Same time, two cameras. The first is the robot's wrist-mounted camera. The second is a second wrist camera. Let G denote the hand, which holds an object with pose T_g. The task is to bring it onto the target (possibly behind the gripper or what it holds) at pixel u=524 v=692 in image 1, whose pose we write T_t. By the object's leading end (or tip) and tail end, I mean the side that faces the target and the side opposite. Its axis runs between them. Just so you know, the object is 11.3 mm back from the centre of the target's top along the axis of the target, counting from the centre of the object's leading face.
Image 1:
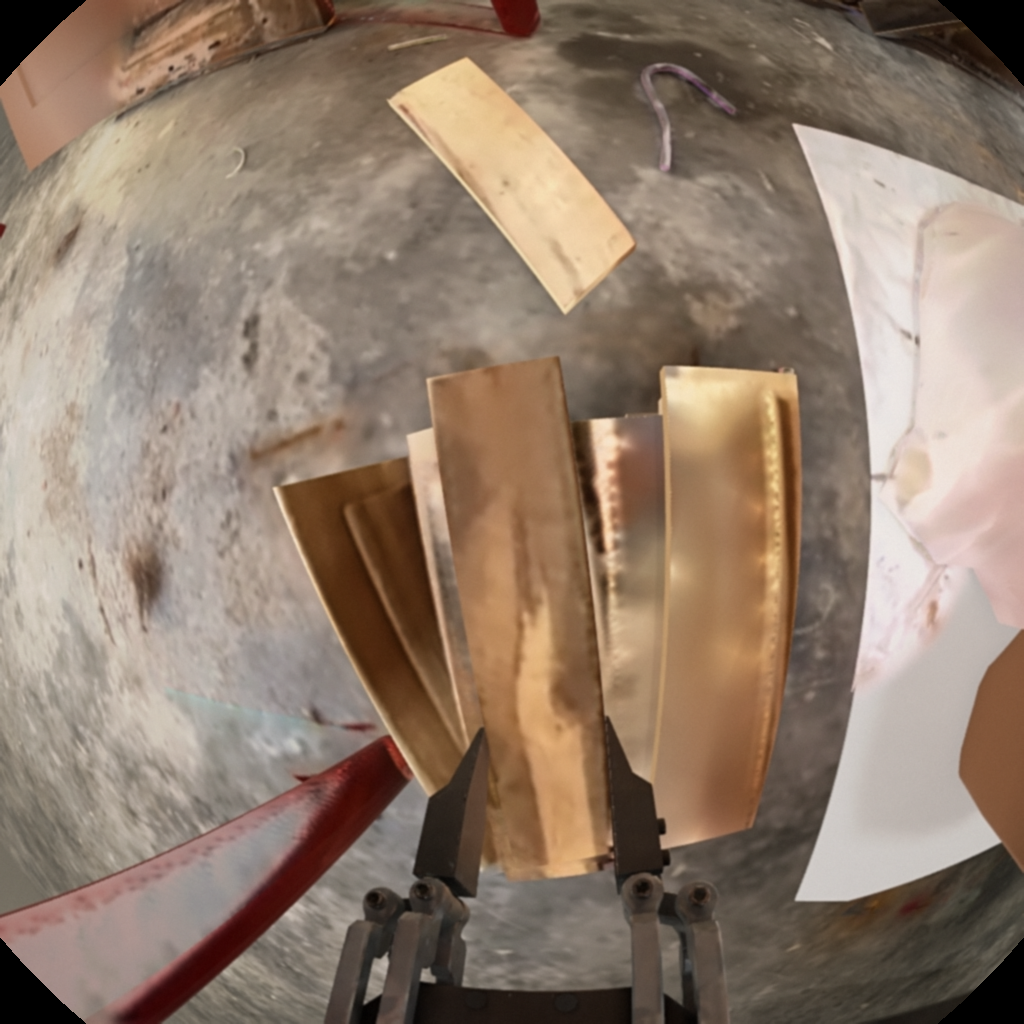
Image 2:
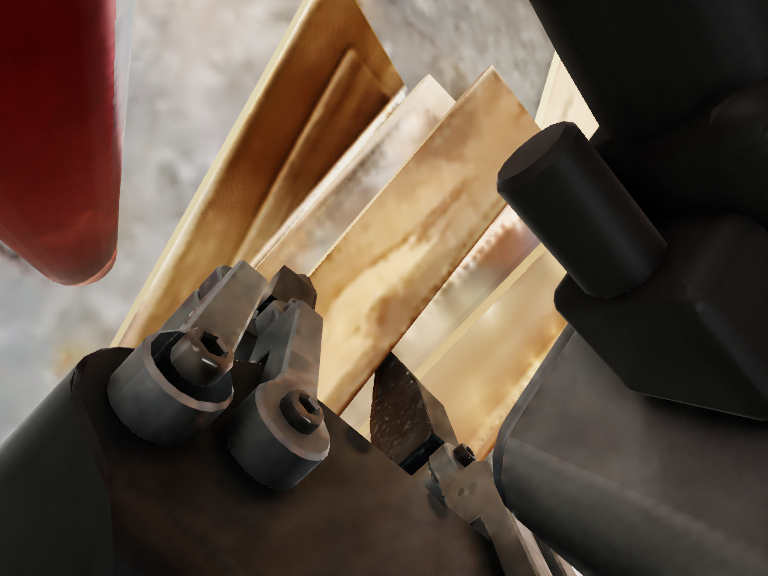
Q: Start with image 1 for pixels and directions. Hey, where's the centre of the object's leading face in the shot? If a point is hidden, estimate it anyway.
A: (539, 645)
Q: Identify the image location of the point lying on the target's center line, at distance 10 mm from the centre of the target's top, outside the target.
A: (521, 704)
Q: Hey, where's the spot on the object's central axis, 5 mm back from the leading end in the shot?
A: (538, 650)
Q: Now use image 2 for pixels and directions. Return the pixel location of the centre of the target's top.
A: (326, 293)
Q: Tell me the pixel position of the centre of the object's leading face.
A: (388, 267)
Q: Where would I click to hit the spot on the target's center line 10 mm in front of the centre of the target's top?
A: (333, 293)
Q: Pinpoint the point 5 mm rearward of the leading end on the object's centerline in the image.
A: (393, 266)
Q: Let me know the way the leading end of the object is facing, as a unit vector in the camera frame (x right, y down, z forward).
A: [-0.39, 0.04, 0.92]
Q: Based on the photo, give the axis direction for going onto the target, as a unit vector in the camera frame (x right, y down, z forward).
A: [-0.38, 0.01, 0.93]
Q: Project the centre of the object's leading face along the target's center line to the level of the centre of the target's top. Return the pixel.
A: (377, 269)
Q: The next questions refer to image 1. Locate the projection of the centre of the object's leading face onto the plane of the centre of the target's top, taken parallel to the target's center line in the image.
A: (542, 635)
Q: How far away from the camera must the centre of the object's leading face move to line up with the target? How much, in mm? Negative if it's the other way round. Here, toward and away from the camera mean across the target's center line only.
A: 23.9
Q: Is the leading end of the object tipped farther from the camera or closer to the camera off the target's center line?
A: Farther
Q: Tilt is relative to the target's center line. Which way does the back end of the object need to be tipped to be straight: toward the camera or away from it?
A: The back end needs to be tipped away from the camera.
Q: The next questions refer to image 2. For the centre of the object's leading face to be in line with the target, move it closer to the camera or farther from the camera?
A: Closer
